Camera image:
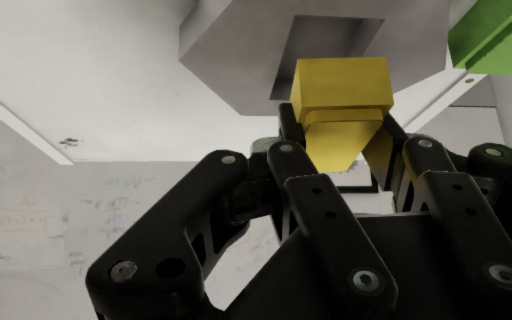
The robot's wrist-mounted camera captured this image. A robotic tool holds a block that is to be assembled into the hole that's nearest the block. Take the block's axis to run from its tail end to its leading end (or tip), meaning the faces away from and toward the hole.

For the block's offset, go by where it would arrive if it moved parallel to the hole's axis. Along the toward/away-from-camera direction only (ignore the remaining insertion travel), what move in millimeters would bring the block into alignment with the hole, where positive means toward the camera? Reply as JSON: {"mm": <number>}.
{"mm": -5.5}
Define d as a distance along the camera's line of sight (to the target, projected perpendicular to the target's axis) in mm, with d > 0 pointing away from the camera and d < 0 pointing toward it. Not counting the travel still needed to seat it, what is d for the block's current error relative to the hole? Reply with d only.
-5.5
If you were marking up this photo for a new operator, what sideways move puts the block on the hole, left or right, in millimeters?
Left, 2.1 mm
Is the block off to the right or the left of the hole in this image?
The right
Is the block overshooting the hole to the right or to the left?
right
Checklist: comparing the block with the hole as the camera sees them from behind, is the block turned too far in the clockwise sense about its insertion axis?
No
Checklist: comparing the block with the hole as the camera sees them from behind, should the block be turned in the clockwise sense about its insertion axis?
Yes
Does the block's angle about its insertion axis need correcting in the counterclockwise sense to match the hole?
No.
